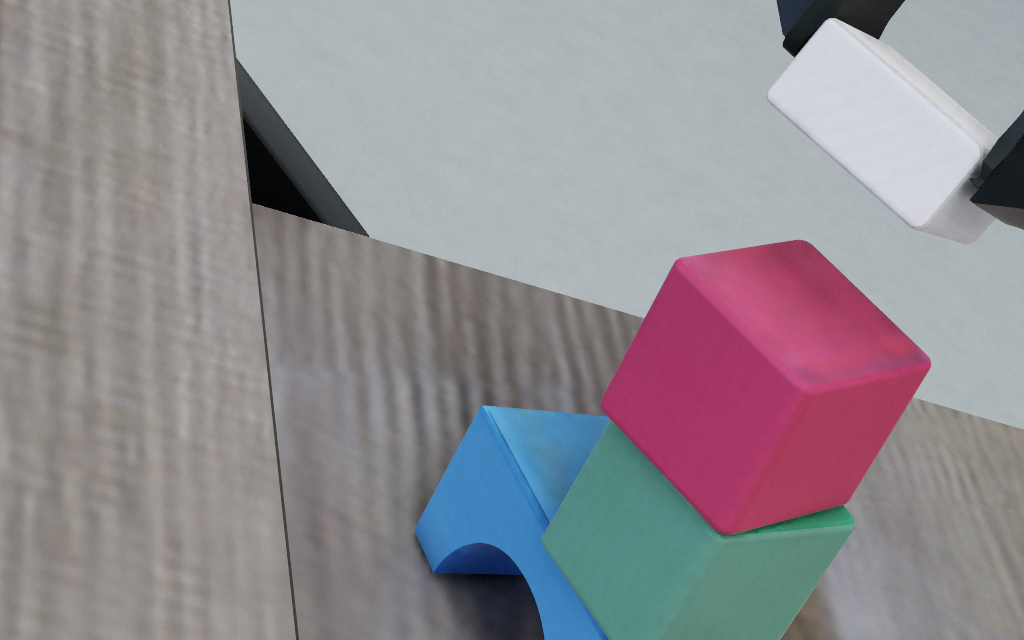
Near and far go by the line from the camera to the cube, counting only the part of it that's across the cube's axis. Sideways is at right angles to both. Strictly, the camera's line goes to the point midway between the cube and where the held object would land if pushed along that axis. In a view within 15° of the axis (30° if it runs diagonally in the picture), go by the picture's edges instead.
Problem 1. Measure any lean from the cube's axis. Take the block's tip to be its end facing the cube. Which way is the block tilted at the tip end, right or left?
Left
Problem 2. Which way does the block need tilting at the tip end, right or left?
Right
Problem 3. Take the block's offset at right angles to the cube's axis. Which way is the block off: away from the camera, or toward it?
away
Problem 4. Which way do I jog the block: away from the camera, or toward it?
toward
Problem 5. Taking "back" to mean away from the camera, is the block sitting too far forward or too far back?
too far back
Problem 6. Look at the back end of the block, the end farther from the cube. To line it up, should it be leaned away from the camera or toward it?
Toward it
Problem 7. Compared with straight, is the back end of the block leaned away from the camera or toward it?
Away from the camera
